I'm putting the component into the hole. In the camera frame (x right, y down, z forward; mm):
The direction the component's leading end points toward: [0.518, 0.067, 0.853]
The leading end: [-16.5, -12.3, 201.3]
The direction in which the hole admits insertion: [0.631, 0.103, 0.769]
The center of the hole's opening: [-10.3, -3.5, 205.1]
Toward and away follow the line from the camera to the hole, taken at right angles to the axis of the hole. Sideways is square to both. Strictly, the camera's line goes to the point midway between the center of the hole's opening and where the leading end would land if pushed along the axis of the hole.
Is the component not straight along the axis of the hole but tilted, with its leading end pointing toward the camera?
no
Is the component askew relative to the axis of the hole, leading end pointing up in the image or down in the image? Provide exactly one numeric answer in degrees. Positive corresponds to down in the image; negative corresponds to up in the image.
-1
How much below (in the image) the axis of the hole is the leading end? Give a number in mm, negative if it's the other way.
-7
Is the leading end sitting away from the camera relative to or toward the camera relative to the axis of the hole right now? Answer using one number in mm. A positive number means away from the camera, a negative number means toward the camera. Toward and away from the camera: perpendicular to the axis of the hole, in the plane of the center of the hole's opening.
4
